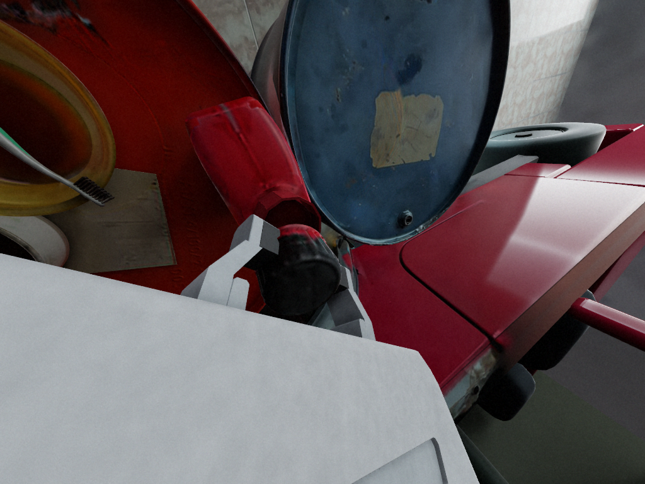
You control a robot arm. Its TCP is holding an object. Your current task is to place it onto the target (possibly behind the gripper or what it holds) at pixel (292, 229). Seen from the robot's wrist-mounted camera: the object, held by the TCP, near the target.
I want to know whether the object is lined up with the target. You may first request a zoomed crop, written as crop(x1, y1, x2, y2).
crop(200, 150, 380, 330)
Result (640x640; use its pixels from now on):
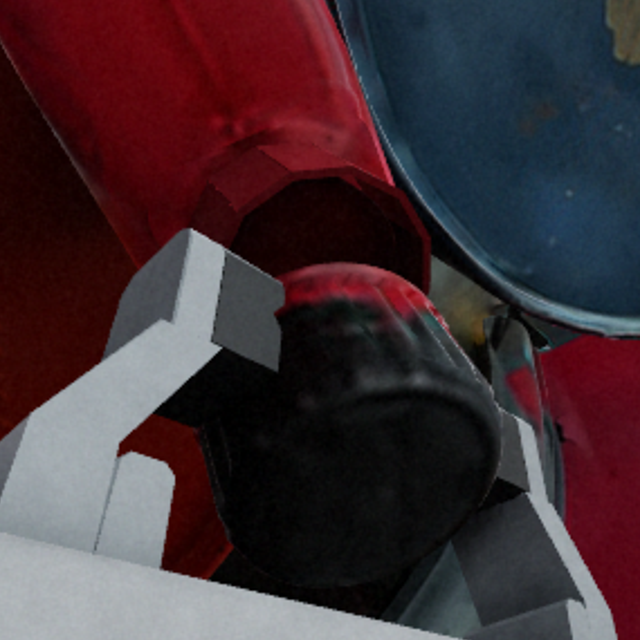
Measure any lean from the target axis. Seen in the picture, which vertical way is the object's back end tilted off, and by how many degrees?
Down, 5°
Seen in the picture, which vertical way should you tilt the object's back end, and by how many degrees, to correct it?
Up, 5°
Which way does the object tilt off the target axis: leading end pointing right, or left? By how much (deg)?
4 degrees right
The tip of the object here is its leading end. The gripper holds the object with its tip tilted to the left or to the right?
The tip is tilted to the right.
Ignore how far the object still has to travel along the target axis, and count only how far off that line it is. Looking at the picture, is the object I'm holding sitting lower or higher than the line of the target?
lower
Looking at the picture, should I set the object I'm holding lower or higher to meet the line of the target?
higher
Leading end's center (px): (326, 383)
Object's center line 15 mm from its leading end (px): (353, 436)
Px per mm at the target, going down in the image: 5.6
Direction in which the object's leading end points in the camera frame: [-0.39, -0.48, 0.79]
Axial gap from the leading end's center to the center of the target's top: 4.6 mm
